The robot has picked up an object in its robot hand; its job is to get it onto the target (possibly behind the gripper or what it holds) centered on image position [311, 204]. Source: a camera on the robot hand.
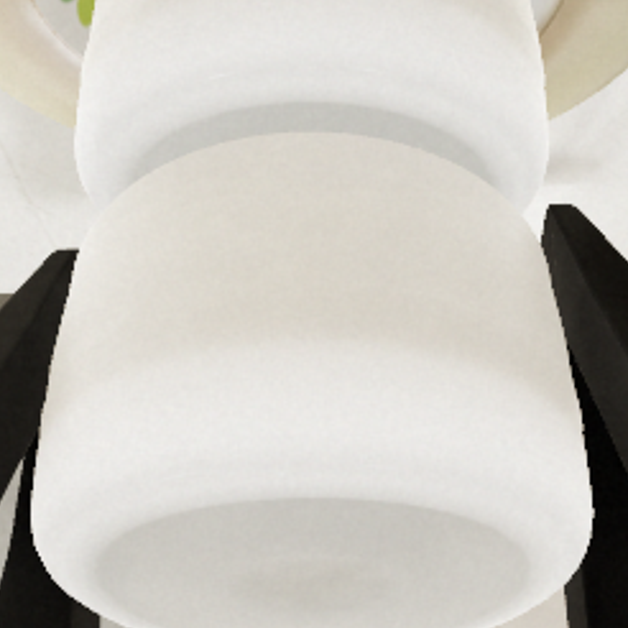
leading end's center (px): (311, 320)
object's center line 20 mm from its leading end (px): (311, 480)
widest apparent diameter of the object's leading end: 476 px
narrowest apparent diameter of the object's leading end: 308 px
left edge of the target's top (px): (87, 206)
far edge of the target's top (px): (310, 286)
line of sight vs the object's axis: 52 deg
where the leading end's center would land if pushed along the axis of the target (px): (311, 230)
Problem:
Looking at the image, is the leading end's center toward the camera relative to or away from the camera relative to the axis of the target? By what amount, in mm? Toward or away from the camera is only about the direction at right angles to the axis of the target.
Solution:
6.8 mm away
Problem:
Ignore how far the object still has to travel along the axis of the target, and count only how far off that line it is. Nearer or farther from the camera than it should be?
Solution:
farther
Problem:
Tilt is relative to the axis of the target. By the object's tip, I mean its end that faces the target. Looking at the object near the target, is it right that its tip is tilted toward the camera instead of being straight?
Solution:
No
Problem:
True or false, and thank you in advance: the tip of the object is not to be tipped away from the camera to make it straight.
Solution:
True
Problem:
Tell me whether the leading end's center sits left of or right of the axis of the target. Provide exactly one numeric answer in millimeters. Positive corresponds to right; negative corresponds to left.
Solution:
0.1
